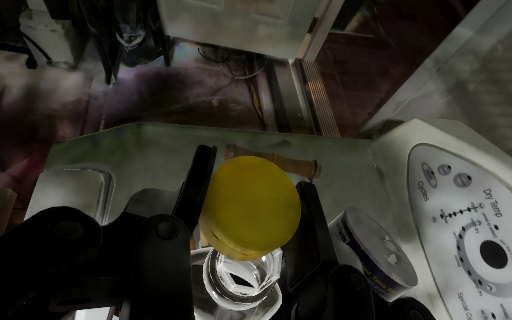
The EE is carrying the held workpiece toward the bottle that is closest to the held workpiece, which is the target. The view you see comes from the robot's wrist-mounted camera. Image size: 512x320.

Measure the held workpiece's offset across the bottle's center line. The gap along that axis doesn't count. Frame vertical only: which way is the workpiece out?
Toward the top

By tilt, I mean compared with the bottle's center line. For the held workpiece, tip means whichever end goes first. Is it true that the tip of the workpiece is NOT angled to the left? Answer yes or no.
no

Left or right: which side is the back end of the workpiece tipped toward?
Right

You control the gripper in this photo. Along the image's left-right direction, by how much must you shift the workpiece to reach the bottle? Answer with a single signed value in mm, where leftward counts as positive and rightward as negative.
-9 mm

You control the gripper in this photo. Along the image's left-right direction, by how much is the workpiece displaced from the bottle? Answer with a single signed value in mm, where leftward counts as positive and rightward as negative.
+9 mm
